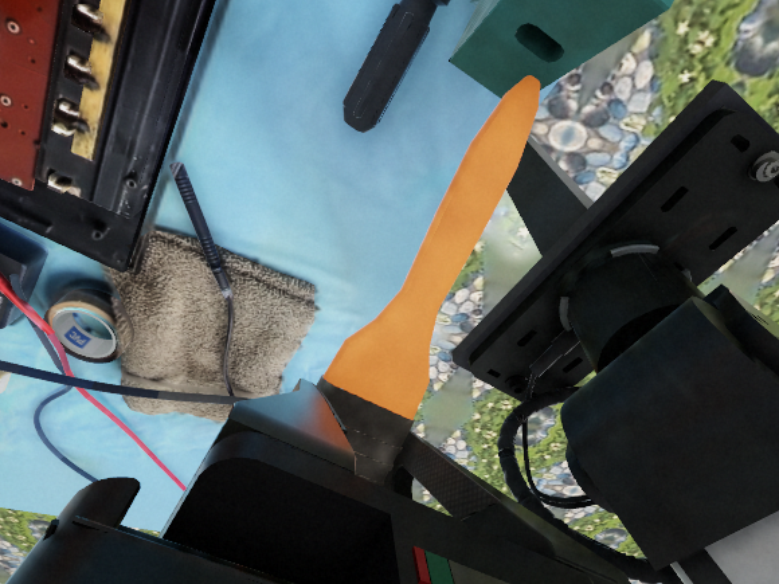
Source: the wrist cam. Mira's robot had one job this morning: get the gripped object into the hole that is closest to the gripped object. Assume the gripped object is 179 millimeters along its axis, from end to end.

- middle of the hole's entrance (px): (539, 43)
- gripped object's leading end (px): (531, 81)
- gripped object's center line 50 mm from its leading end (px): (462, 216)
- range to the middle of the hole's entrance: 16.5 cm
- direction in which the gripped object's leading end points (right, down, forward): [0.46, -0.89, 0.04]
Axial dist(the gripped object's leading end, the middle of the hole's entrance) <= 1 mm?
no
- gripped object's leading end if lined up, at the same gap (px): (528, 64)
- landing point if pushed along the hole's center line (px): (542, 61)
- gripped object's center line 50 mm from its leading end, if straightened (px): (461, 217)
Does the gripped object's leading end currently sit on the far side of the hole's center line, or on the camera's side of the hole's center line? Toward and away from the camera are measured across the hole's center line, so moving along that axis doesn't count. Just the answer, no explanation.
far side
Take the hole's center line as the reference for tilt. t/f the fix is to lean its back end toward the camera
false
